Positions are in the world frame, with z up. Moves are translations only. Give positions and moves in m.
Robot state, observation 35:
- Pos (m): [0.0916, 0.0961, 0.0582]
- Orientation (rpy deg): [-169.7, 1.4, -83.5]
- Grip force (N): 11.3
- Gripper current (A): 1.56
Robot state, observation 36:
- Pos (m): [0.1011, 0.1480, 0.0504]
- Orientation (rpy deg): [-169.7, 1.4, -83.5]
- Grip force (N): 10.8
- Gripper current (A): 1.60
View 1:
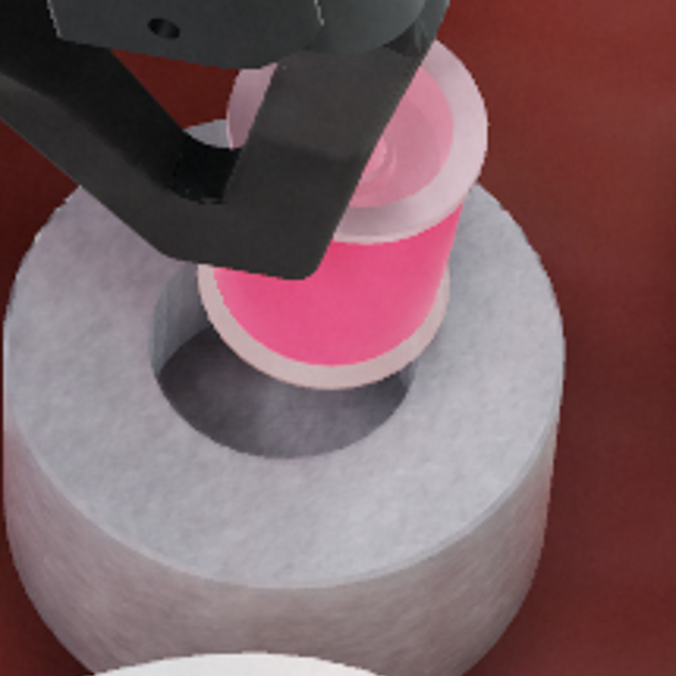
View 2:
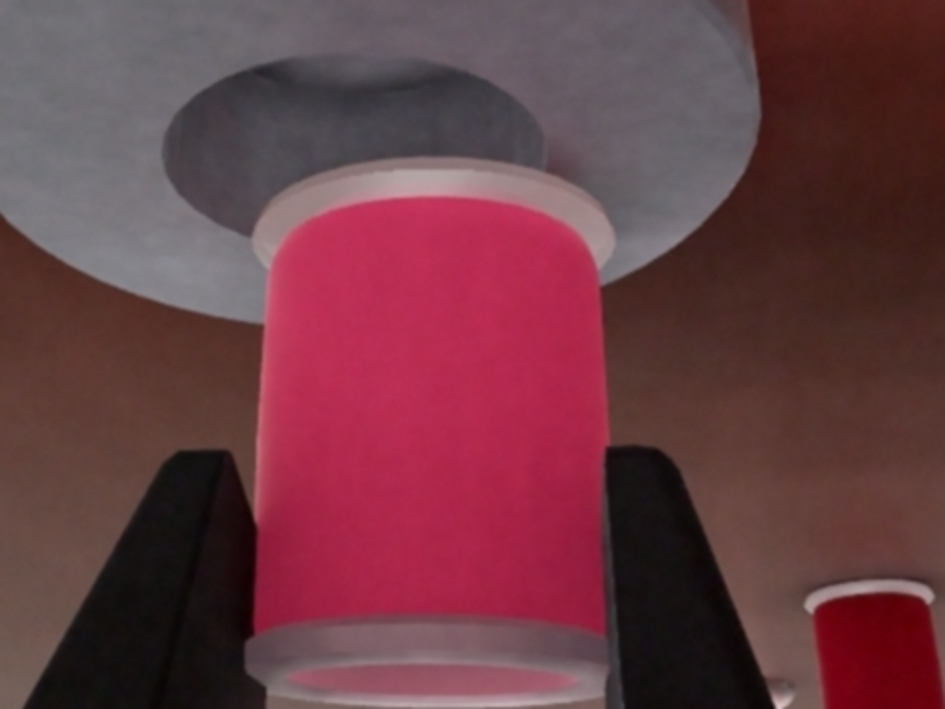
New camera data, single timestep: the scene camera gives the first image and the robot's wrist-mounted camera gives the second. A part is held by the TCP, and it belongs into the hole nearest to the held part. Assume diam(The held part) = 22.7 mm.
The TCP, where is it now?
[0.1011, 0.1480, 0.0504]
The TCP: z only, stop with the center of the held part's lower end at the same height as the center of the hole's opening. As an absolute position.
[0.1011, 0.1480, 0.0461]
